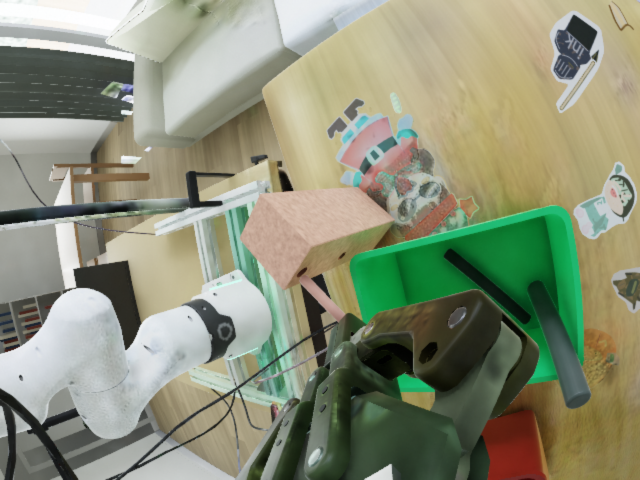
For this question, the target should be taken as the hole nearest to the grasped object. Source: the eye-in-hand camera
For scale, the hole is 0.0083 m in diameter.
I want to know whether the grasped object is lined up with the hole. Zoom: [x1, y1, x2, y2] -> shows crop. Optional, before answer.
[240, 230, 340, 330]
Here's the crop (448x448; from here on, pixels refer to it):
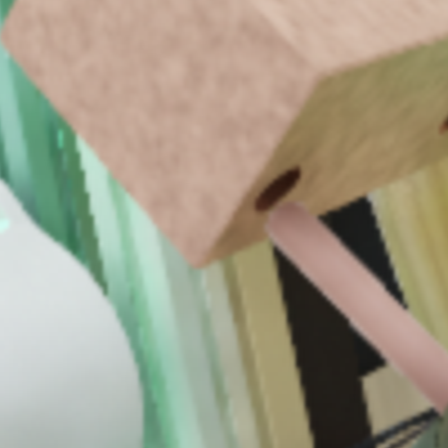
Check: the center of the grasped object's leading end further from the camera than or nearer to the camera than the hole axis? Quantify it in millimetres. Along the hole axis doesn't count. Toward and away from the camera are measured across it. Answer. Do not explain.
2 mm nearer
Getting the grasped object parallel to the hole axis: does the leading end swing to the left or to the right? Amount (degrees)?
1° right
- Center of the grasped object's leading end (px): (277, 211)
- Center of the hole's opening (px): (277, 190)
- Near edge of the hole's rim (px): (270, 182)
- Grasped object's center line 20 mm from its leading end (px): (383, 320)
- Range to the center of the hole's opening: 17.9 cm
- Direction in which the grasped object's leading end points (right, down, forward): [-0.68, -0.65, 0.35]
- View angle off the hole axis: 72°
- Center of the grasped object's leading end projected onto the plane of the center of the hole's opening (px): (264, 197)
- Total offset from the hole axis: 3 mm
